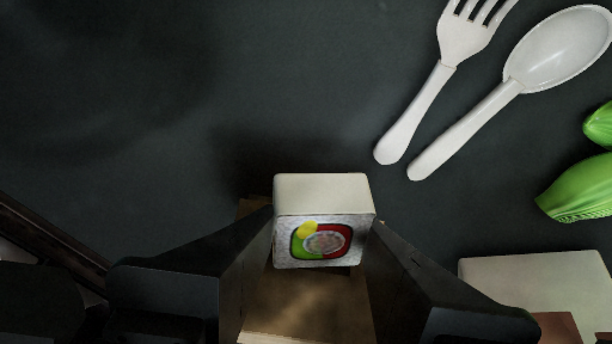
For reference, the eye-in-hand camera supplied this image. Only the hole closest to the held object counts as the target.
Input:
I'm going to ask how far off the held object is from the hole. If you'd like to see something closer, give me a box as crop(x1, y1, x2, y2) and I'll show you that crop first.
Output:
crop(230, 150, 400, 320)
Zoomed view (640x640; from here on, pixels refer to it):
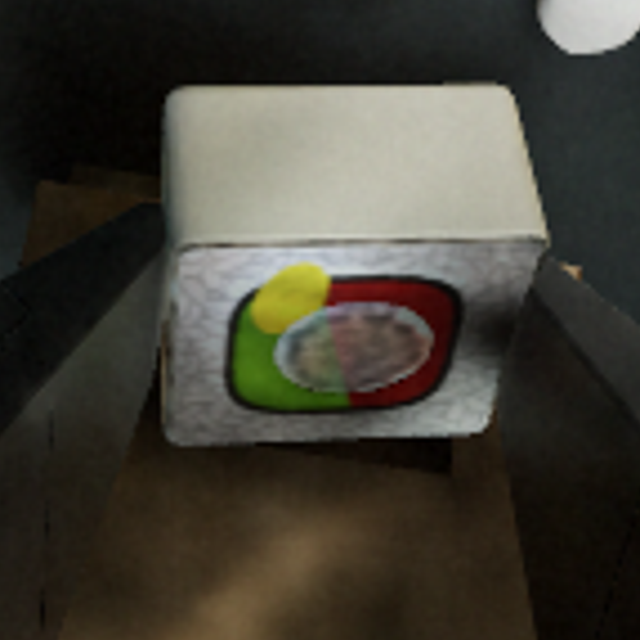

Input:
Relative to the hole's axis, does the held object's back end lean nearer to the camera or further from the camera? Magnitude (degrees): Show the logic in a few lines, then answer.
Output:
If it were straight, the held object would be seen about 22° from end-on
It's seen about 34° from end-on
Its back end leans 34 - 22 = 12° further from the camera, so its leading end points nearer to the camera
=> Further, 12°

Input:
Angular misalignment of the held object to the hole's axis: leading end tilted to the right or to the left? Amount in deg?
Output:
Right, 6°

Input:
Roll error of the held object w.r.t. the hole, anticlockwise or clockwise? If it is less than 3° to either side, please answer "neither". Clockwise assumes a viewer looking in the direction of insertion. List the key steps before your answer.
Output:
Across its leading end, its midline runs from (162, 366) to (468, 357)
Matched to the hole, that would run from (164, 341) to (470, 381)
So it's rolled about 11° anticlockwise
=> Anticlockwise

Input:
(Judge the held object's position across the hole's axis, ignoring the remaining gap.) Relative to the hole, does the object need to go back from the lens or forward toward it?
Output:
Back from the lens, 2.6 mm.

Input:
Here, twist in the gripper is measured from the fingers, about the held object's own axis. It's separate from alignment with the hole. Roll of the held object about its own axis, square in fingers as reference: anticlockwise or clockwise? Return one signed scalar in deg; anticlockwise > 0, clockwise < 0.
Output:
10
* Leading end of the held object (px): (317, 361)
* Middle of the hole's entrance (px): (331, 362)
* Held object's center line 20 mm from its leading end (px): (333, 257)
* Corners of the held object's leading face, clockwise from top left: (159, 289), (454, 283), (483, 437), (165, 448)
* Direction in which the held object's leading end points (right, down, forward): [-0.07, 0.69, 0.72]
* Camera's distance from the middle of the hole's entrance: 19.5 cm
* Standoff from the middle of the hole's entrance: 4.9 mm
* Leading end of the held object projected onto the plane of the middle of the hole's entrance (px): (311, 376)
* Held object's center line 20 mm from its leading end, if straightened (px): (340, 295)
